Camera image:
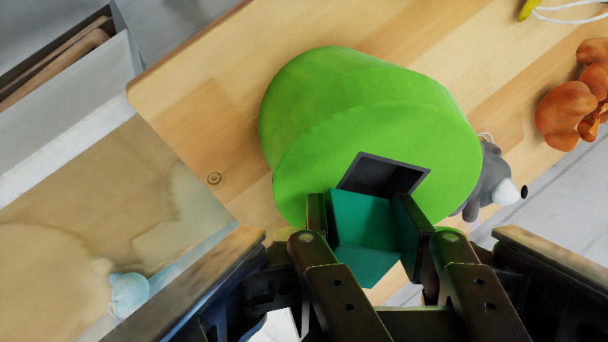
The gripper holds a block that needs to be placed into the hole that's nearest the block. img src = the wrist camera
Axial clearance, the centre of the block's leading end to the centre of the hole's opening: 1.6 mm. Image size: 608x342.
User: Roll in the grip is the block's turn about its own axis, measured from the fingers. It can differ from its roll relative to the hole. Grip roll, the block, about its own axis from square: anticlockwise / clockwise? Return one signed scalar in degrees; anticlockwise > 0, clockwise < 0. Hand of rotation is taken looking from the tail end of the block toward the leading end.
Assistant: -18
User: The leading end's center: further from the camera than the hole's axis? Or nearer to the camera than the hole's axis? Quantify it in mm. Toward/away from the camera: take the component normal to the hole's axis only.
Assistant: Further, 11.2 mm
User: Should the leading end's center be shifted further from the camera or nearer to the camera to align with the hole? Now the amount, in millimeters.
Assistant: Nearer, 11.2 mm
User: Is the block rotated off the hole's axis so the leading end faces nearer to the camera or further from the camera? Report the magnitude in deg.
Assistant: 0 degrees
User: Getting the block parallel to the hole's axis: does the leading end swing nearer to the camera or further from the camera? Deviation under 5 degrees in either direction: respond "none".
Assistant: none
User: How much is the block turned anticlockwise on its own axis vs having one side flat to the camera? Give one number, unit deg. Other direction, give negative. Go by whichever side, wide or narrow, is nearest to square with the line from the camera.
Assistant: -32
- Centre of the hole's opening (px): (376, 187)
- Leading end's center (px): (345, 213)
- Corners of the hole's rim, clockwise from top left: (361, 155), (424, 172), (388, 214), (330, 202)
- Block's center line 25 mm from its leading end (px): (355, 260)
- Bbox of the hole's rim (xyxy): [330, 155, 424, 214]
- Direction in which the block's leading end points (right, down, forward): [-0.08, -0.70, 0.70]
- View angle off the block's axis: 52 degrees
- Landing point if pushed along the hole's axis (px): (345, 210)
